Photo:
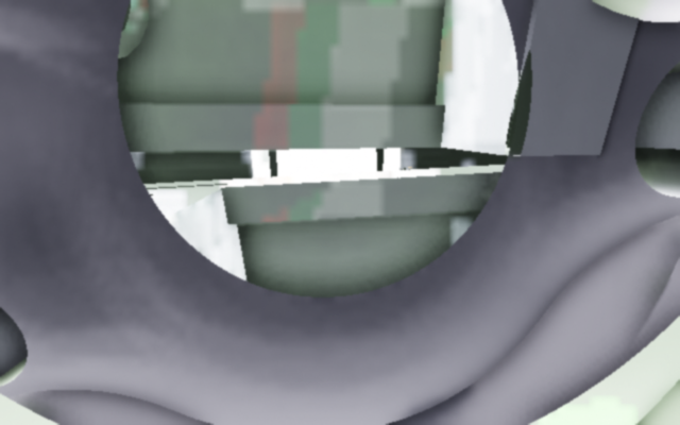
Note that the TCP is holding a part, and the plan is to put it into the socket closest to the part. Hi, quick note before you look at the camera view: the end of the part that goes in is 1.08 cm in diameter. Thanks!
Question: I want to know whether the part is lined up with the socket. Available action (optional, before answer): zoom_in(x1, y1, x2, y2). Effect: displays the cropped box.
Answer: zoom_in(270, 90, 380, 200)
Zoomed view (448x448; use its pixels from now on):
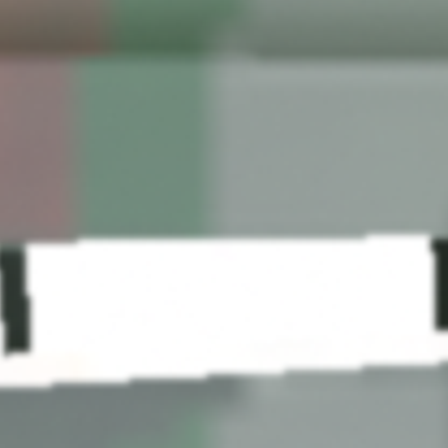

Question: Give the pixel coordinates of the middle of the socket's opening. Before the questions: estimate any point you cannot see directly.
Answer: (289,230)

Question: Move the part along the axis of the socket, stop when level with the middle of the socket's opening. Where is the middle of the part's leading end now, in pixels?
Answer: (220,216)

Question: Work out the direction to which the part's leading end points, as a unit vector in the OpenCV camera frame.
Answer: [-0.07, -0.90, 0.42]

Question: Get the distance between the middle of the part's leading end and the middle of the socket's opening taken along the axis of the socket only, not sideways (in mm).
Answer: 4.1 mm

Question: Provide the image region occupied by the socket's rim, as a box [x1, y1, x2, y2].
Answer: [247, 206, 331, 252]

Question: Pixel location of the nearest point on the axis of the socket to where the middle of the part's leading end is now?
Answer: (291,256)

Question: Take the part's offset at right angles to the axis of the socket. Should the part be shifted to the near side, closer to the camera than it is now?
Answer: No

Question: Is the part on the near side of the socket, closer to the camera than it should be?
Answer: Yes

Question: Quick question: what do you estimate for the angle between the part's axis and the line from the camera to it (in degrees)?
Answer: 51°

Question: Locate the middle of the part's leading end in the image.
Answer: (221,243)

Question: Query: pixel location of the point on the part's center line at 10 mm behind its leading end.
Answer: (224,307)

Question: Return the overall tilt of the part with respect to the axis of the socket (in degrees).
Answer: 8°
